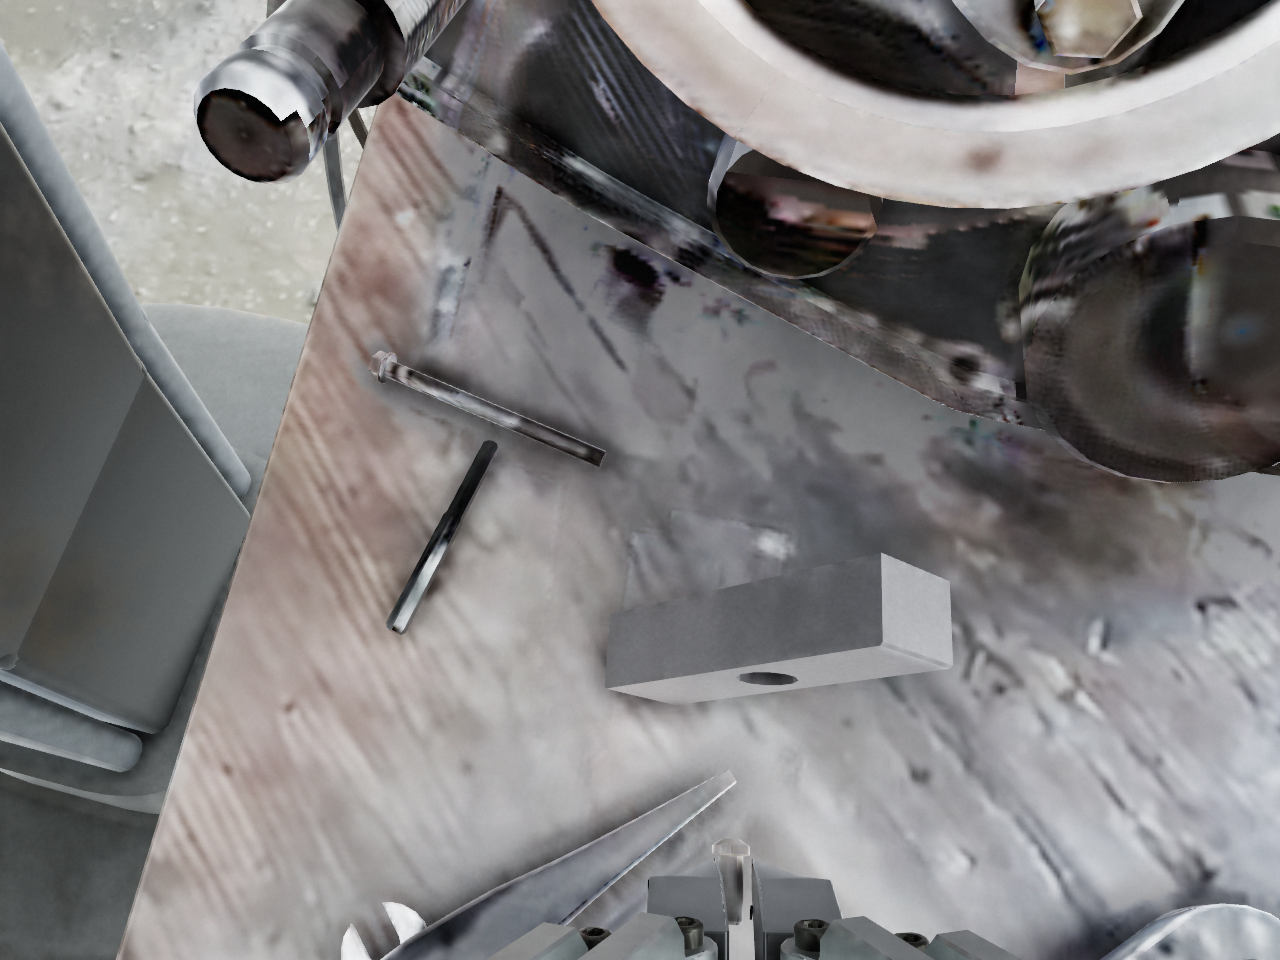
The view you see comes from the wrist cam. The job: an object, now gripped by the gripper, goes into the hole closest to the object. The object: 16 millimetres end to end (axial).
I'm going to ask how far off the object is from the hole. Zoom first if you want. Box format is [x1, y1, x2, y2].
[520, 500, 980, 960]
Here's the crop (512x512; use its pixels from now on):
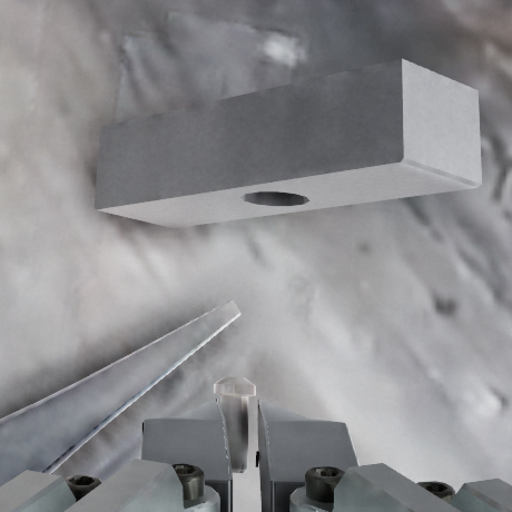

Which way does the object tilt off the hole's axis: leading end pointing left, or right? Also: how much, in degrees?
Left, 1°

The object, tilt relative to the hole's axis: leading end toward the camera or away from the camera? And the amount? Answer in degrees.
Toward, 1°

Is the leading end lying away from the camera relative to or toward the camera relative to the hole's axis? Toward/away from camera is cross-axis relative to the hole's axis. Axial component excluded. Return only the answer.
Toward

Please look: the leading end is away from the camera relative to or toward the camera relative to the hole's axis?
Toward

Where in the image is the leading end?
(234, 377)

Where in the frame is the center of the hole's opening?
(275, 199)

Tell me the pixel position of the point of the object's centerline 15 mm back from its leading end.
(234, 467)

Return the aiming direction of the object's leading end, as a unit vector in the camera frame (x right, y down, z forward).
[0.04, -0.93, 0.36]

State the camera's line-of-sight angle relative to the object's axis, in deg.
87°

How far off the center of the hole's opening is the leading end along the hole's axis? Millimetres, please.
33.1 mm

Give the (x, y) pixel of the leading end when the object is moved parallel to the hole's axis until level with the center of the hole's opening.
(240, 194)
